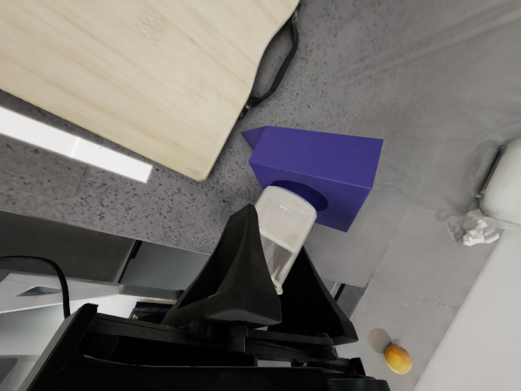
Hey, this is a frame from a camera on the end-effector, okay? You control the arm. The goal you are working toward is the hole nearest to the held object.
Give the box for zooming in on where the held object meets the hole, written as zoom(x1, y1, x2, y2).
zoom(240, 140, 380, 280)
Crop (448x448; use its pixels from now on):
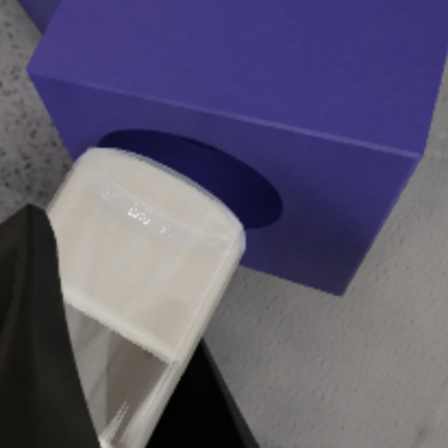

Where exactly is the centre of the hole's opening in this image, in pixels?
(184, 183)

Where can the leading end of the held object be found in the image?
(166, 189)

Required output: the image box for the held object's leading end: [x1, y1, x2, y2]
[93, 142, 246, 233]

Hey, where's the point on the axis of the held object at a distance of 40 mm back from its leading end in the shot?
(82, 341)

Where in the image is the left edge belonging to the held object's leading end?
(92, 151)

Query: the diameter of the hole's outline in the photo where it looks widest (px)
197 px

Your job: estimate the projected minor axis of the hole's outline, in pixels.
78 px

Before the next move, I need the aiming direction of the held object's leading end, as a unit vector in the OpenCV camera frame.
[0.50, -0.84, 0.19]

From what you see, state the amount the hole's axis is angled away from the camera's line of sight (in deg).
67°

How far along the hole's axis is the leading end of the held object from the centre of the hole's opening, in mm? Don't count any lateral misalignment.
3 mm

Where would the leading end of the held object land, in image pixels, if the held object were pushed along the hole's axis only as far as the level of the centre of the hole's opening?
(170, 179)

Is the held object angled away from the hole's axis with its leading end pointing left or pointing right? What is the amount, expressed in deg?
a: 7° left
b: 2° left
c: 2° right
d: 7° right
d

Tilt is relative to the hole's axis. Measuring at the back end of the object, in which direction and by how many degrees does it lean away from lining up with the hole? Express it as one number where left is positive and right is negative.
+7°

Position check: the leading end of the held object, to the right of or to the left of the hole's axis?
left

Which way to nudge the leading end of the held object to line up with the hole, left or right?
right

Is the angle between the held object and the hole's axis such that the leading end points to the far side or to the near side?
near side

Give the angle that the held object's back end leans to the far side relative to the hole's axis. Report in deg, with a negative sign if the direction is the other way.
7

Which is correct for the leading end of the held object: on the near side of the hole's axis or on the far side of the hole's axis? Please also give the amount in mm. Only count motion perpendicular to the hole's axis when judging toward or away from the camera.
far side, 1 mm
